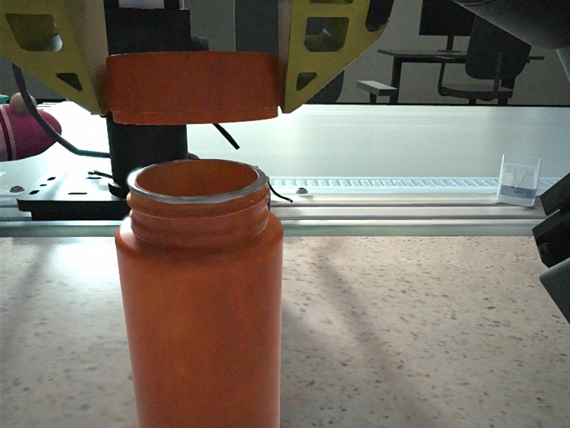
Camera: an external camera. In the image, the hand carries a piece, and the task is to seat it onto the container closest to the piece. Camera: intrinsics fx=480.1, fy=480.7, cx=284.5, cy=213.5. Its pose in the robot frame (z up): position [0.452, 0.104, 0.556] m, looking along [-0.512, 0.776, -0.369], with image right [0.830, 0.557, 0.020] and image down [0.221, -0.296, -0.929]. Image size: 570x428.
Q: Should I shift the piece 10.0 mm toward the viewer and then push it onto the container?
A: No. Tilt the piece's upper end 7° toward the viewer, pivoting on its lower end. Then make that move, and push it straight on.
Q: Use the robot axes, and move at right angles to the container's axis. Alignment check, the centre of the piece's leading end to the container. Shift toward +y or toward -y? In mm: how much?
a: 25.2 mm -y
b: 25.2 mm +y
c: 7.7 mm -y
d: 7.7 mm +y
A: c
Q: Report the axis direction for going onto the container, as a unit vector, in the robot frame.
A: [0.00, 0.00, -1.00]
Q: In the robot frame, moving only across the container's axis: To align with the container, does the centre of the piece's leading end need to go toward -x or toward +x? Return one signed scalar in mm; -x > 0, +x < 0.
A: -6.4
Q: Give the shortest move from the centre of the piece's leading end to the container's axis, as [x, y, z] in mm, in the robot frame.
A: [6.4, -7.7, 0.0]
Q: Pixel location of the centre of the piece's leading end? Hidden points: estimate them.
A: x=198, y=118
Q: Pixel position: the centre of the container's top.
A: x=198, y=175
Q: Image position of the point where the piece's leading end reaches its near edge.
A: x=198, y=124
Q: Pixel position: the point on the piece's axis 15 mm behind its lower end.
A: x=194, y=67
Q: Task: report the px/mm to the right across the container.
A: 3.3
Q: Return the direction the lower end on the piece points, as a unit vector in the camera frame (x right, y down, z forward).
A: [0.02, 0.97, 0.26]
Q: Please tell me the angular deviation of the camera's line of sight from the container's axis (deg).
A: 73°
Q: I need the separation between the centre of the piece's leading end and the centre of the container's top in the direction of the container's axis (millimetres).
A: 15.6 mm
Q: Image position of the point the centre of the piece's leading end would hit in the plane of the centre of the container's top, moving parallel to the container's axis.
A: x=200, y=166
